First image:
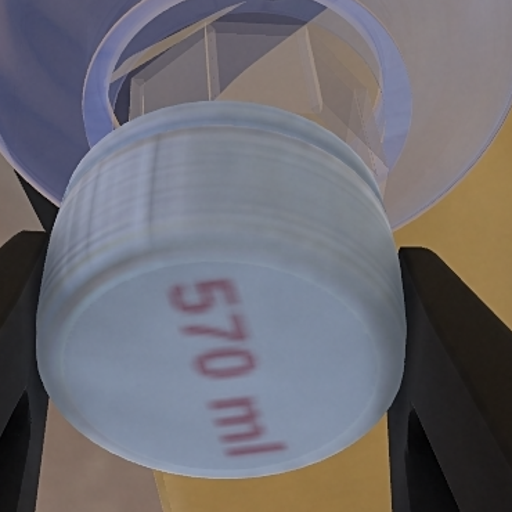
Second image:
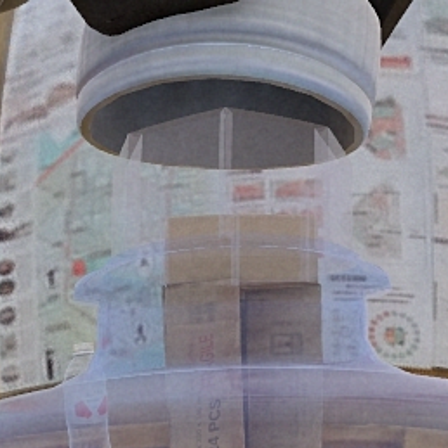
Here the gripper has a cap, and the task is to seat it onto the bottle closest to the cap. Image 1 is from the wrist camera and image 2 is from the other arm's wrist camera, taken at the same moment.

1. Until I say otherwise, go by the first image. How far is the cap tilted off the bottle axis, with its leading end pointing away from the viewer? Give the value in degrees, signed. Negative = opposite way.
-4.9
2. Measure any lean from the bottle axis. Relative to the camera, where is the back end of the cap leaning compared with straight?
Away from the camera
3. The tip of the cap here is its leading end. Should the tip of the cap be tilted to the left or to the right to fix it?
The tip should be tilted to the left.
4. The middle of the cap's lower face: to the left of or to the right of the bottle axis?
Left
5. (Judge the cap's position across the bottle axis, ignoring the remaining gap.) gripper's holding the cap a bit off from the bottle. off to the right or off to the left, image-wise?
to the left
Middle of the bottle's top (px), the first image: [254, 207]
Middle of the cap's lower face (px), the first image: [222, 224]
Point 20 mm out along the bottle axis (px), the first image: [269, 349]
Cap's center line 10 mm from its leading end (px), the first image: [221, 299]
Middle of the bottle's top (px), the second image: [231, 159]
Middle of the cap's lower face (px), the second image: [221, 131]
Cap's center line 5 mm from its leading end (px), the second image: [225, 98]
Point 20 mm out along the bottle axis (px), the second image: [233, 42]
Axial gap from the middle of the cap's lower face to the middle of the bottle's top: 2.6 mm
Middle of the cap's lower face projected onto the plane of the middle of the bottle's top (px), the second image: [221, 149]
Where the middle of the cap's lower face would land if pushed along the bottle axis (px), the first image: [221, 208]
